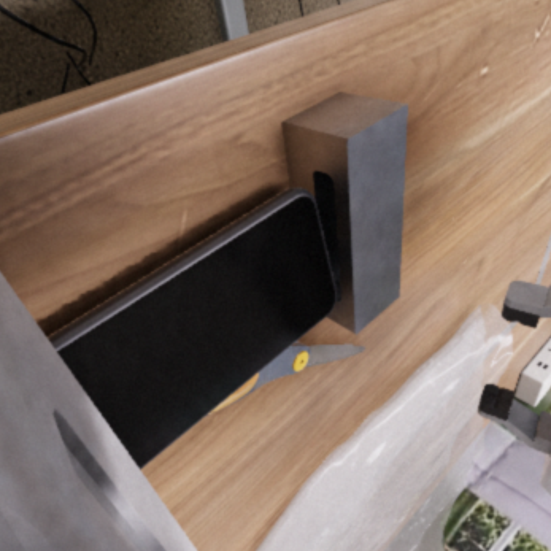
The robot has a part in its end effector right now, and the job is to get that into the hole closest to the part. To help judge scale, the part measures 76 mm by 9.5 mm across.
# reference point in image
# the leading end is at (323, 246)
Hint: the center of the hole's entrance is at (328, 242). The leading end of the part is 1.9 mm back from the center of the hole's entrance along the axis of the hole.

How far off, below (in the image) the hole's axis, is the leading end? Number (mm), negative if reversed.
0

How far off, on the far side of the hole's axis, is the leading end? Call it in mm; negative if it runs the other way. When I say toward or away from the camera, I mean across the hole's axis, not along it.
+3

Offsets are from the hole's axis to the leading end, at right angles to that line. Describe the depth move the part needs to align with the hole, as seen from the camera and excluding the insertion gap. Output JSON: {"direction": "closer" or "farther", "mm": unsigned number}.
{"direction": "closer", "mm": 3}

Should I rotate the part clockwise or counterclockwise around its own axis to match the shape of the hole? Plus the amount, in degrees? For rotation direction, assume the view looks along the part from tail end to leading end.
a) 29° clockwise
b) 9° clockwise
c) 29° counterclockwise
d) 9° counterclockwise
b

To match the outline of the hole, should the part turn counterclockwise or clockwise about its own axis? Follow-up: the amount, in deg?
clockwise, 9°
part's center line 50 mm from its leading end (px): (250, 299)
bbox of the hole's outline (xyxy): [313, 171, 341, 300]
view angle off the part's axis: 56°
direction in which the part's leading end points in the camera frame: [0.74, -0.53, 0.42]
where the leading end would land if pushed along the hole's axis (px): (325, 244)
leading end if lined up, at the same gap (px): (325, 244)
